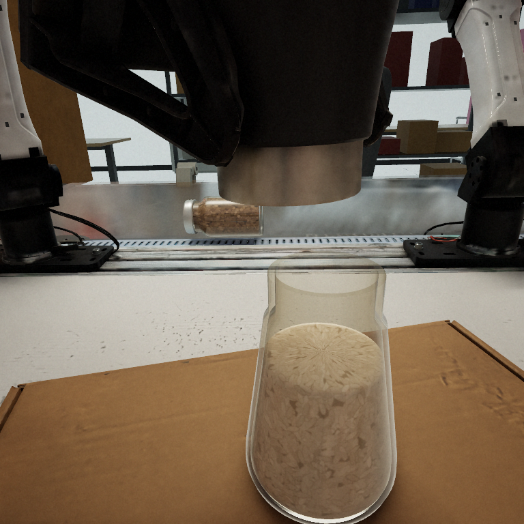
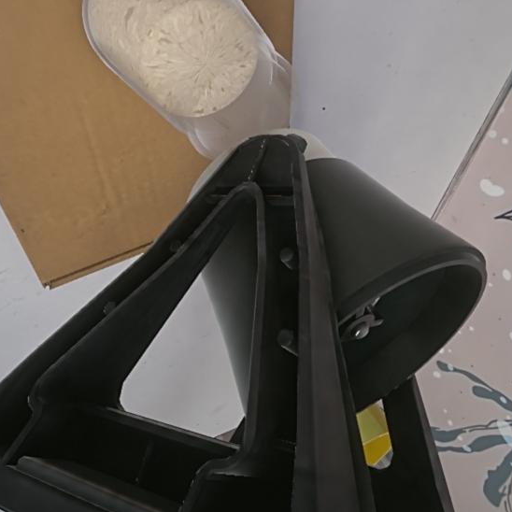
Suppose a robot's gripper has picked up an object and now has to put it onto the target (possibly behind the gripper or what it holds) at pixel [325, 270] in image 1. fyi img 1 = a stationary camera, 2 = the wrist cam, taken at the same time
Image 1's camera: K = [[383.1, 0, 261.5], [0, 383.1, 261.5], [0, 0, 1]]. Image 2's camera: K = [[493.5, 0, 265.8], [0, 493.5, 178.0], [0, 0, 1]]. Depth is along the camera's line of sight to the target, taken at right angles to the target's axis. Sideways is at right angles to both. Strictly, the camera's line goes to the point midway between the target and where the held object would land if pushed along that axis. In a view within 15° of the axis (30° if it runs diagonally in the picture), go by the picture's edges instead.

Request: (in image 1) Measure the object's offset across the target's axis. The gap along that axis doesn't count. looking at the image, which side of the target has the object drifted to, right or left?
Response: left

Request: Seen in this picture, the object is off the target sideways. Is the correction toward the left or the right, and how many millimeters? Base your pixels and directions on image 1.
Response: Toward the right, 13 mm

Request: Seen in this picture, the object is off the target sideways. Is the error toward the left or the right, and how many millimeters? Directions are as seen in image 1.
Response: Toward the left, 13 mm

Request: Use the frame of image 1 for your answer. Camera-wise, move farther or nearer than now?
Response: Nearer
